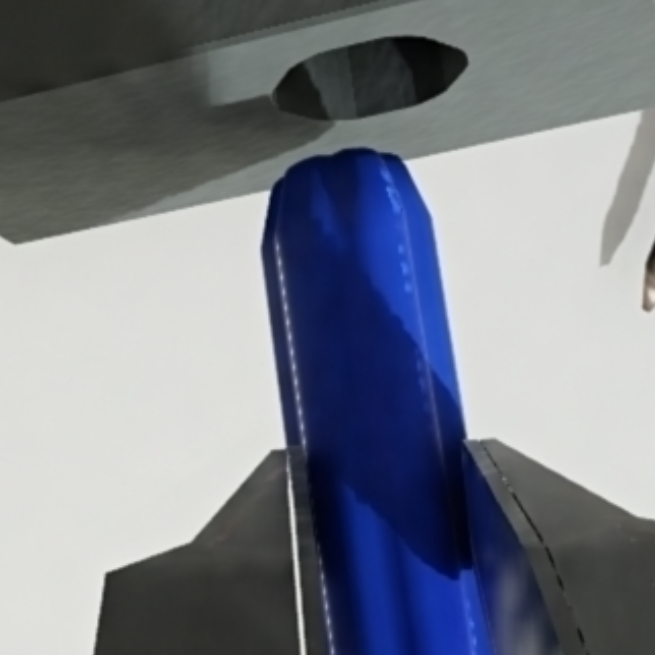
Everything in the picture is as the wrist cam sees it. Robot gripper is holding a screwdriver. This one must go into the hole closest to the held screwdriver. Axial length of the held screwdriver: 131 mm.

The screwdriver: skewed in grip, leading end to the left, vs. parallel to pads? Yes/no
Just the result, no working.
yes
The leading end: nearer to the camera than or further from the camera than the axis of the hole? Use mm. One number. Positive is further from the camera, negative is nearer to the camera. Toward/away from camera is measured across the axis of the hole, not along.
2.7
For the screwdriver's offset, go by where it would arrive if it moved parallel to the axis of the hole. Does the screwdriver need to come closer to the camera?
Yes.
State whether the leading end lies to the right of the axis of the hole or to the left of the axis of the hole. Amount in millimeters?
left, 3.5 mm
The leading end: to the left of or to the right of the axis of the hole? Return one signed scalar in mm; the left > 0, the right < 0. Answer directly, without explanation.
3.5
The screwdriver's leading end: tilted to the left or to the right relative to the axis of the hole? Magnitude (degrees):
left, 1 deg
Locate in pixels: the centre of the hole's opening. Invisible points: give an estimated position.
(368,80)
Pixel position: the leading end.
(336,164)
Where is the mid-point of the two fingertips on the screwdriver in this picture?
(381,472)
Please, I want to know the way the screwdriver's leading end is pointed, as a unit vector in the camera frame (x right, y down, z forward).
[-0.11, -0.97, 0.23]
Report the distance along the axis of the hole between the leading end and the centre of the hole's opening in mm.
5.7 mm
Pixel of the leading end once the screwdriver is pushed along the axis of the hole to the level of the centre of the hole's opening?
(327,99)
